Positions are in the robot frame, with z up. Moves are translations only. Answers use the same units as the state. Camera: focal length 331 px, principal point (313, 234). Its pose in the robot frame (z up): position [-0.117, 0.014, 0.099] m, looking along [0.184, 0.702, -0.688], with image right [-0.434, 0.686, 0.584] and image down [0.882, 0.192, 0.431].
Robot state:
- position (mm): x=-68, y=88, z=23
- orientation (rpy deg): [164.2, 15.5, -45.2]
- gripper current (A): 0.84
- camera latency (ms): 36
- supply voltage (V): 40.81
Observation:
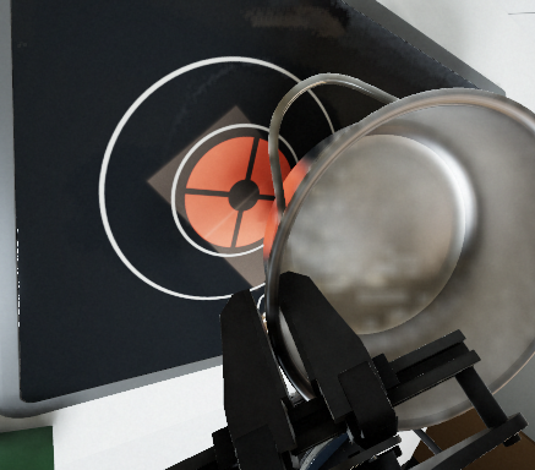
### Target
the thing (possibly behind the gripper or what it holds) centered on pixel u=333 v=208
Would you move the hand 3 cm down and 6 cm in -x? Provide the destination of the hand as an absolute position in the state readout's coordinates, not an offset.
x=-128, y=88, z=-7

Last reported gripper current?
0.84 A
